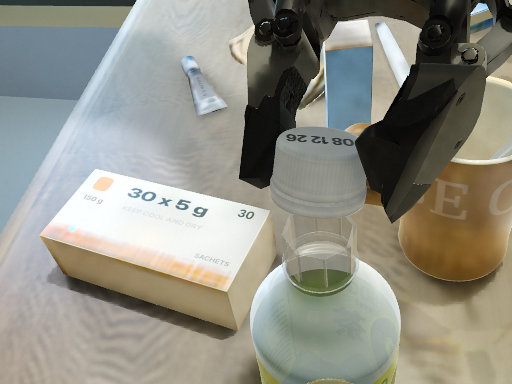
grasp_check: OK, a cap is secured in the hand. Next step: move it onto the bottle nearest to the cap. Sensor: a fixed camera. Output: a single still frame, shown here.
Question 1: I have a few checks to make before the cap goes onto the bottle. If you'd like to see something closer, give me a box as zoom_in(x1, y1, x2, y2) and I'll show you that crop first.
zoom_in(220, 120, 410, 310)
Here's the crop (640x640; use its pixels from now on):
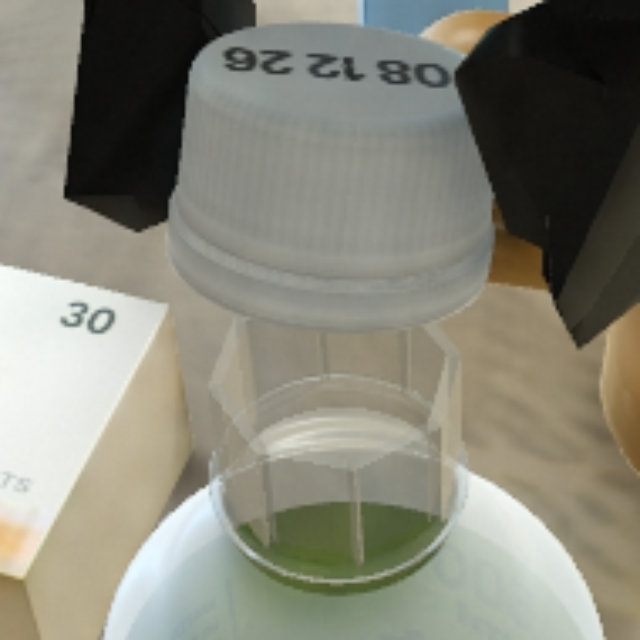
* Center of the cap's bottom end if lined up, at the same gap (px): [327, 269]
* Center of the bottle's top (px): [333, 370]
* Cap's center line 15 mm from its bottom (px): [341, 126]
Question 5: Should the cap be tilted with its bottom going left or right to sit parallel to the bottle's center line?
Right
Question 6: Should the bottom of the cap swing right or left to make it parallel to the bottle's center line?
Right
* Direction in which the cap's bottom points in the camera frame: [-0.07, 0.90, 0.42]
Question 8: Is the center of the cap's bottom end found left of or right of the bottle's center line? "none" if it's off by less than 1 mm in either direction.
none
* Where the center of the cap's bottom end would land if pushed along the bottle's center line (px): [331, 365]
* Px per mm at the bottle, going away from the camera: 7.2
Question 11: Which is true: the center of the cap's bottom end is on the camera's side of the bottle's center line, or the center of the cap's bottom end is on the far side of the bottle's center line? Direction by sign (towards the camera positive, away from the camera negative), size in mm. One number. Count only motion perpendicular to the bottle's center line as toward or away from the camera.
-0.6
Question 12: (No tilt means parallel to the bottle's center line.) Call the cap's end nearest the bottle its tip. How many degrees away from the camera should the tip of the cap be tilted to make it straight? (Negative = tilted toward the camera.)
20.8°
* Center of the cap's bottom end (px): [324, 265]
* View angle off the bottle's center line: 40.6 degrees
